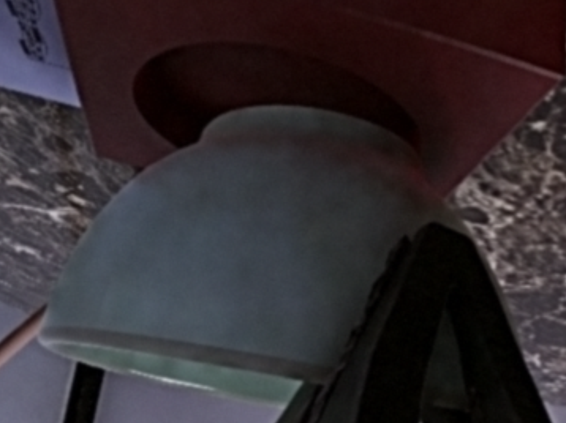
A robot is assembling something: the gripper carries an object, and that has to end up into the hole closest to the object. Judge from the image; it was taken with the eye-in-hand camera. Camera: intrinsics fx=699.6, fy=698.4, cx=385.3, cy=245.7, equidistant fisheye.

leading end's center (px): [311, 155]
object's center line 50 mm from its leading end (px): [281, 346]
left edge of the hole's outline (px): [133, 96]
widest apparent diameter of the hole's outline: 295 px
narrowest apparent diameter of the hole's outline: 135 px
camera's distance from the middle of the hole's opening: 18.0 cm
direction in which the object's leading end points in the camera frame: [0.12, -0.95, 0.28]
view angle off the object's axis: 67°
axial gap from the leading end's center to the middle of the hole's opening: 3.2 mm
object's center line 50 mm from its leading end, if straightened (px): [271, 342]
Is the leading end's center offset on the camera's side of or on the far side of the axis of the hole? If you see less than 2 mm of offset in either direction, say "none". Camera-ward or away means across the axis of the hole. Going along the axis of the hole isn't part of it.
far side
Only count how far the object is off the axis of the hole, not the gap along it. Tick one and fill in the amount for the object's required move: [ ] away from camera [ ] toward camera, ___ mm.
Toward camera, 3.9 mm
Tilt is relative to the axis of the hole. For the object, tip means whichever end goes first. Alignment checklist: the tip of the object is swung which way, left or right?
left
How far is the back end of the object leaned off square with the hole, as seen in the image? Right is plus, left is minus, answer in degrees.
3°
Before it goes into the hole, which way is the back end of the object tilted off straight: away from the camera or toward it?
The back end is tilted 3° away from the camera.
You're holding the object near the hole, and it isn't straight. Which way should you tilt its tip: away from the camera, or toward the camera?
away
